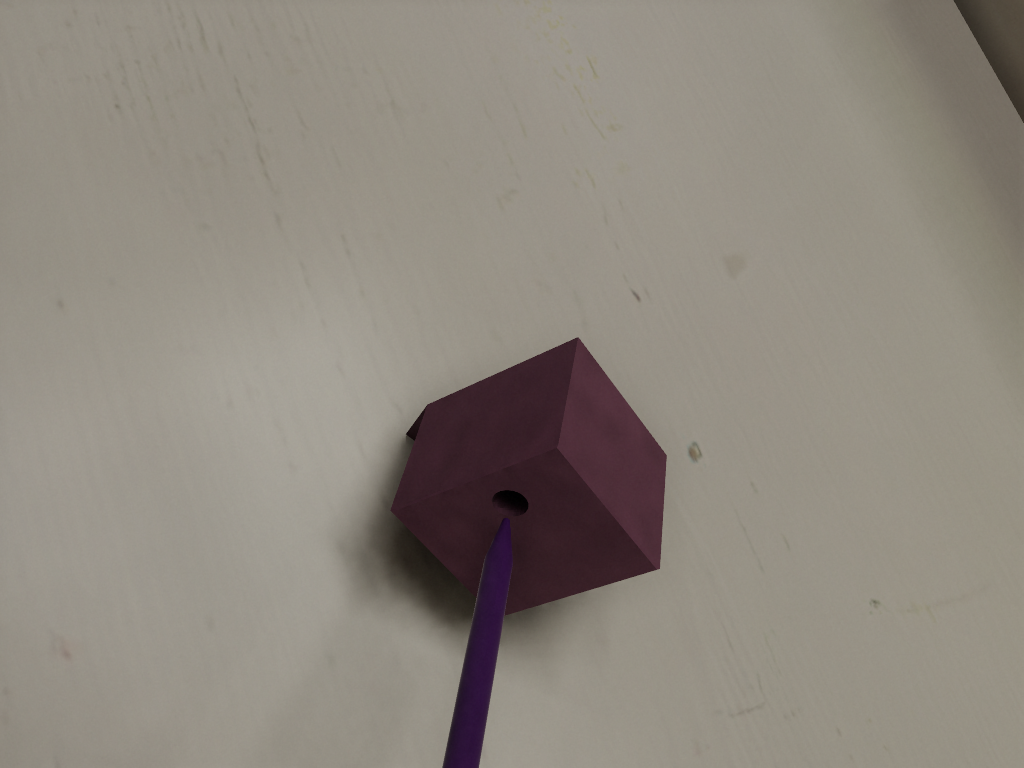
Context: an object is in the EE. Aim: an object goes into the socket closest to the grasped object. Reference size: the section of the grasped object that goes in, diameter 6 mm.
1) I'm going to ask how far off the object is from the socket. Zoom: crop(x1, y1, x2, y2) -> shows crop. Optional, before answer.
crop(420, 440, 620, 640)
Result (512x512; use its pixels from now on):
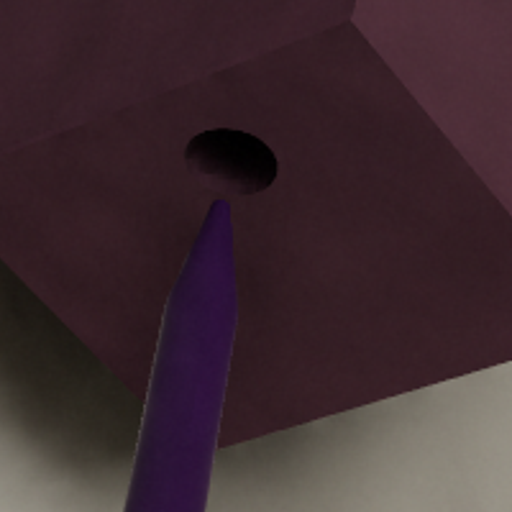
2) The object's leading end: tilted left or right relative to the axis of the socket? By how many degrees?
left, 2°
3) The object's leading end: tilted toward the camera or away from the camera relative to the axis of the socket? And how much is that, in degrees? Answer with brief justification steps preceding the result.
If it were straight, the object would be seen about 48° from end-on
It's seen about 42° from end-on
Its back end leans 48 - 42 = 6° toward the camera, so its leading end points away from the camera
Answer: away, 6°
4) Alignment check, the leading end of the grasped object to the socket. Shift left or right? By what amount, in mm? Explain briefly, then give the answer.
Leading end at (221, 204), socket at (230, 162)
Gap along the axis ≈ 4.4 mm
Pushed straight in, it lands at (229, 167)
Its miss has a component of 0.0 px left
Scale that way ≈ 11.58 px/mm
Offset = 0.0 / 11.58 = 0.0 mm
Answer: 0.0 mm
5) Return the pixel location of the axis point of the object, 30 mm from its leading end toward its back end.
(172, 470)
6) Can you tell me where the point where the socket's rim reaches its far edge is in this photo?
(223, 193)
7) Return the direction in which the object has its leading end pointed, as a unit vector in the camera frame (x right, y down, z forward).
[0.12, -0.55, 0.83]
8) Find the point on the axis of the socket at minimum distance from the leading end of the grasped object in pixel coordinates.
(222, 199)
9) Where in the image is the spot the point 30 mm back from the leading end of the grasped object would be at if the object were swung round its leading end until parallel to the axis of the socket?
(155, 495)
